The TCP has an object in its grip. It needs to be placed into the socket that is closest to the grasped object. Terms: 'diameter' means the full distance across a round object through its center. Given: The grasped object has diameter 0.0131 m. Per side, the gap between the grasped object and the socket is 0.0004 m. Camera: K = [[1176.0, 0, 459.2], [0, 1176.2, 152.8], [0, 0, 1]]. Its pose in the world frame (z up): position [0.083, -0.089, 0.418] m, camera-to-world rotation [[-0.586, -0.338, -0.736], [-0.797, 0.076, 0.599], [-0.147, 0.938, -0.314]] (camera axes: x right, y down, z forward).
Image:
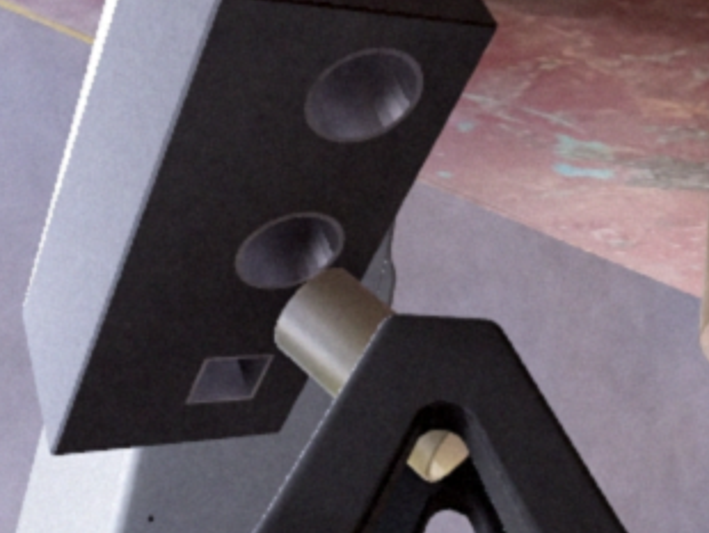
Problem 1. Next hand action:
Tilt the object's rear end 24 deg left and 6 deg toward the camera, pivoting on its leading end. Shift the object 2.1 mm away from the camera. Then guide it straight in.
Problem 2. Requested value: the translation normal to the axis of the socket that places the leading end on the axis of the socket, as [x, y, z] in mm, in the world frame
[-1.9, 0.8, 0.6]
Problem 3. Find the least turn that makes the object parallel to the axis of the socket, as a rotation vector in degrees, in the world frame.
[-17, 14, 11]
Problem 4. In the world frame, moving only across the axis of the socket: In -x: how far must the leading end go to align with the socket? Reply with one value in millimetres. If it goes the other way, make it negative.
1.9
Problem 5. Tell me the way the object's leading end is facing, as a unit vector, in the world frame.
[0.30, 0.80, -0.53]
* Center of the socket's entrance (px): [290, 251]
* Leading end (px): [311, 307]
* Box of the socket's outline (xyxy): [241, 216, 338, 284]
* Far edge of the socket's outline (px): [301, 279]
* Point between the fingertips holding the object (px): [447, 358]
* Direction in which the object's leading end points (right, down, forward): [-0.73, -0.53, 0.42]
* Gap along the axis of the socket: 11.6 mm
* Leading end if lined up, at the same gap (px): [316, 315]
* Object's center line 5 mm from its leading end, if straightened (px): [323, 337]
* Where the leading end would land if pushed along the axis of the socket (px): [286, 243]
